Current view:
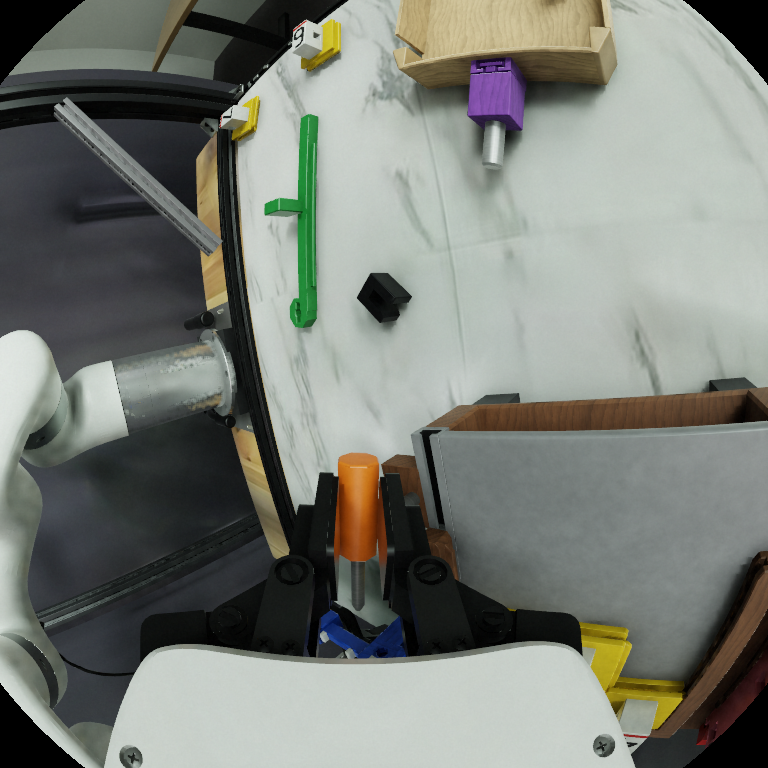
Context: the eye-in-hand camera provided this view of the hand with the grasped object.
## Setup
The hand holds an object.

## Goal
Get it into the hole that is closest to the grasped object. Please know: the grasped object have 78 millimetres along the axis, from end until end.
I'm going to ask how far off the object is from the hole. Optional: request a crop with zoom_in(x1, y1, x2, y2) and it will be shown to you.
zoom_in(290, 530, 440, 680)
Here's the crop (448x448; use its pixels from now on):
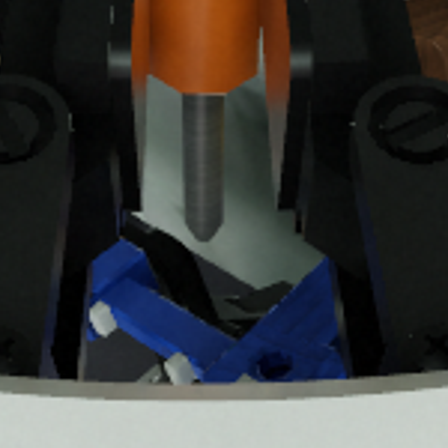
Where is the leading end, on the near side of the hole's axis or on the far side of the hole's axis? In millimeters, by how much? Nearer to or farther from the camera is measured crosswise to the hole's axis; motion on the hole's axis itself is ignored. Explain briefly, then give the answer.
Leading end at (203, 236), hole at (272, 362)
Gap along the axis ≈ 39.0 mm
Pushed straight in, it lands at (257, 371)
Its miss has a component of 3.8 px to the near side
Scale that way ≈ 4.06 px/mm
Offset = 3.8 / 4.06 = 0.9 mm
=> 0.9 mm to the near side
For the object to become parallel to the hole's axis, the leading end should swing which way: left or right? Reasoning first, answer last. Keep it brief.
Leading end at (203, 236)
30 mm back along its center line: (202, 95)
If it were straight, that would be at (153, 98)
The difference has a component of 48.1 px right
At about 7.0 px/mm, that's 48.1 / 7.0 = 6.9 mm
Its tail end leans asin(6.9 / 30) = 13° that way, so its leading end points left
=> right
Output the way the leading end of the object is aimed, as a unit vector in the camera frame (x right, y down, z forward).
[-0.03, 0.99, 0.13]
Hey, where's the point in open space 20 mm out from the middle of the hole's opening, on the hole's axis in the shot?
(248, 298)
